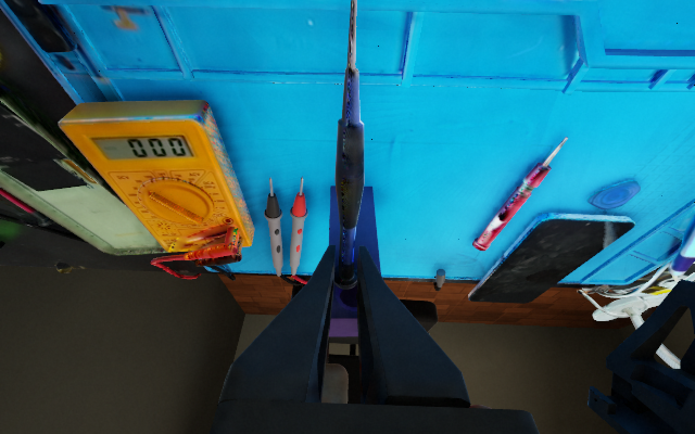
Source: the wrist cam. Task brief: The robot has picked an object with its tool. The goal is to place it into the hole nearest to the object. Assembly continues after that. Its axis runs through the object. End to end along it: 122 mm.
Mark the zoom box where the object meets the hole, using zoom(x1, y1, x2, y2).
zoom(270, 190, 410, 330)
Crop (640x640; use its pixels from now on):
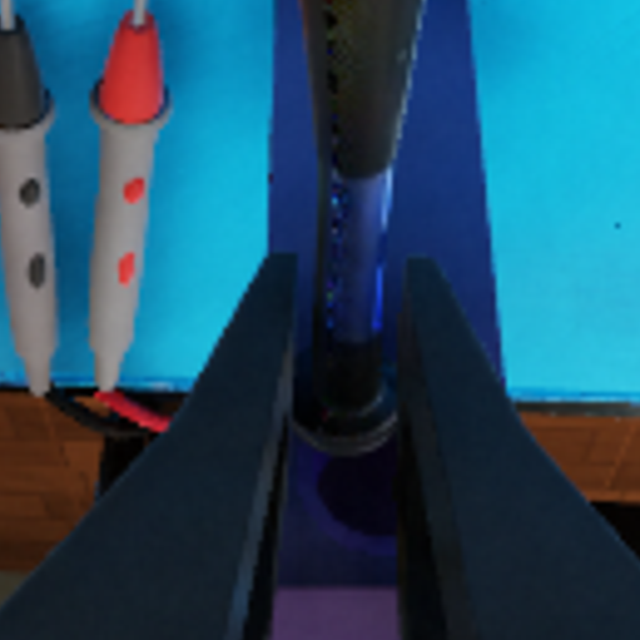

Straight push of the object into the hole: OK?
No. Tilt the object's rear end 11 degrees closer to the camera, pivoting on its leading end. Shift the object 5.0 mm right and 1.5 mm closer to the camera. Then slide it straight in.
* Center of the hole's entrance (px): (383, 467)
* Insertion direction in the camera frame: [-0.02, 0.62, 0.78]
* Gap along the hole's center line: 11.4 mm
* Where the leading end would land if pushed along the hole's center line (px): (341, 452)
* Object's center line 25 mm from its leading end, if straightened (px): (347, 292)
